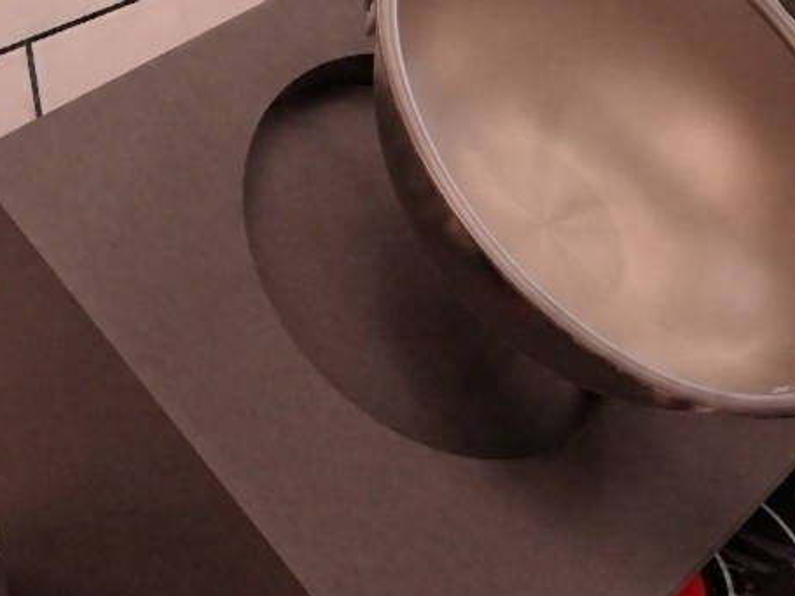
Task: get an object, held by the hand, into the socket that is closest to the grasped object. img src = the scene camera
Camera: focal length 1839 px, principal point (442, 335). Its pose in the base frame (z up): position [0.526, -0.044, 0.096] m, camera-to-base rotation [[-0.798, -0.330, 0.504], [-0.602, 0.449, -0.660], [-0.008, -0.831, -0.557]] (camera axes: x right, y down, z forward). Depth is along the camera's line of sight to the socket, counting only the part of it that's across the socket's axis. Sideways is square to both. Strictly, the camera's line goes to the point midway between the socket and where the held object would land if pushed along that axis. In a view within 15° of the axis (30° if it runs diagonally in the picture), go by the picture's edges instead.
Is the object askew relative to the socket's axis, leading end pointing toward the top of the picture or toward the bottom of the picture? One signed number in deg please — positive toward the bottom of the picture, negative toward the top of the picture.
1
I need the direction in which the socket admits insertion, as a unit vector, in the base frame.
[0.64, 0.00, -0.76]
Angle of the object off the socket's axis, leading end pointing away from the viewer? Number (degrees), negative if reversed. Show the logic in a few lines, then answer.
If it were straight, the object would be seen about 46° from end-on
It's seen about 51° from end-on
Its tail end leans 51 - 46 = 5° away from the viewer, so its leading end points toward the viewer
Final answer: -5
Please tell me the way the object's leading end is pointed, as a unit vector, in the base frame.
[0.62, 0.08, -0.78]
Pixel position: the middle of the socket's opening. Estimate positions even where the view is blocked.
(449, 248)
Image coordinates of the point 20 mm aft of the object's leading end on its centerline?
(616, 159)
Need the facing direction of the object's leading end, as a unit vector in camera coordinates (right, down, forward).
[-0.54, 0.48, 0.69]
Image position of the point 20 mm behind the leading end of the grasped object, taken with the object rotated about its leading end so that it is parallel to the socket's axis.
(612, 165)
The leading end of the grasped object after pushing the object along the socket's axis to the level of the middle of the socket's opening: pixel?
(475, 281)
